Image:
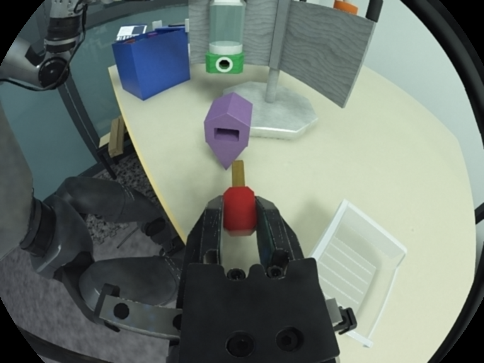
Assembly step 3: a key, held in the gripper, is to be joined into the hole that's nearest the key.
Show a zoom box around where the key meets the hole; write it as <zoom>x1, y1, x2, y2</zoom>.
<zoom>170, 100, 320, 250</zoom>
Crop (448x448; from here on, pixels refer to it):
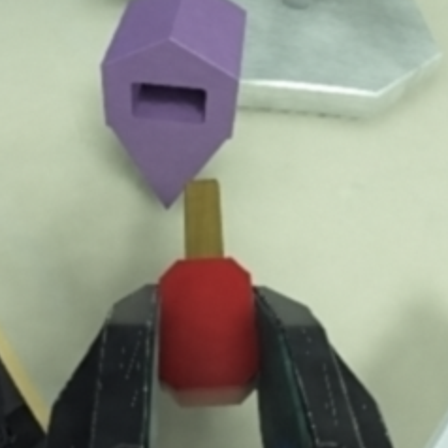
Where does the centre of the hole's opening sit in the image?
(168, 103)
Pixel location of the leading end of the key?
(201, 181)
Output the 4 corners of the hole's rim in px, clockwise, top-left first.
(130, 81), (207, 89), (204, 124), (132, 117)
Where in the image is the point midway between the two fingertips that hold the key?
(205, 293)
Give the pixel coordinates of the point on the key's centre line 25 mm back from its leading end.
(204, 256)
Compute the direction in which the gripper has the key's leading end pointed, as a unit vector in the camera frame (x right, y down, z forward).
[-0.04, -0.77, 0.64]
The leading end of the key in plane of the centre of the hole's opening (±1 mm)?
No
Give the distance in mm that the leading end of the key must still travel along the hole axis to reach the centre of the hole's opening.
33 mm
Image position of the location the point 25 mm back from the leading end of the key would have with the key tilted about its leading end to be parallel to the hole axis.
(190, 259)
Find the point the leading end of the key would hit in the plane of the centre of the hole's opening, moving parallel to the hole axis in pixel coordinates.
(214, 101)
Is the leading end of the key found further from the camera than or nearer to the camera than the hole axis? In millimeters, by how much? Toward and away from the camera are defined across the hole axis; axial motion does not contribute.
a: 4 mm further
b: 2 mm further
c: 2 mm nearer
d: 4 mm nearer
d
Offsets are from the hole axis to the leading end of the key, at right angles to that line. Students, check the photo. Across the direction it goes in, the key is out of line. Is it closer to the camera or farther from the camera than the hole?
Closer
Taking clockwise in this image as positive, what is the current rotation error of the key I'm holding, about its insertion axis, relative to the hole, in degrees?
-6°
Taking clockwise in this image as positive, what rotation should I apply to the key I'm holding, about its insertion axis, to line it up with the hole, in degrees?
+6°
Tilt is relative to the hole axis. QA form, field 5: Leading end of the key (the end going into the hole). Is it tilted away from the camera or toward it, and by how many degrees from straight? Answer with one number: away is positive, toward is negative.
4°
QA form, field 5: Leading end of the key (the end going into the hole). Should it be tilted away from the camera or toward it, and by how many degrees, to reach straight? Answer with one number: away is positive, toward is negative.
-4°
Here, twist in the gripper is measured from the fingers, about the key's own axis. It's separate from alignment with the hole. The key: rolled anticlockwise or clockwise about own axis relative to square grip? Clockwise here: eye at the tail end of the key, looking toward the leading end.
Anticlockwise
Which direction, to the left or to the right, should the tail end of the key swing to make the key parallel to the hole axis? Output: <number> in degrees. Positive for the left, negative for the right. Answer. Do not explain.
7
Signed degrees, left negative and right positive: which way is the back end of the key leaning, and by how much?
+7°
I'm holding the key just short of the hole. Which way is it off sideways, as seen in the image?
Right.
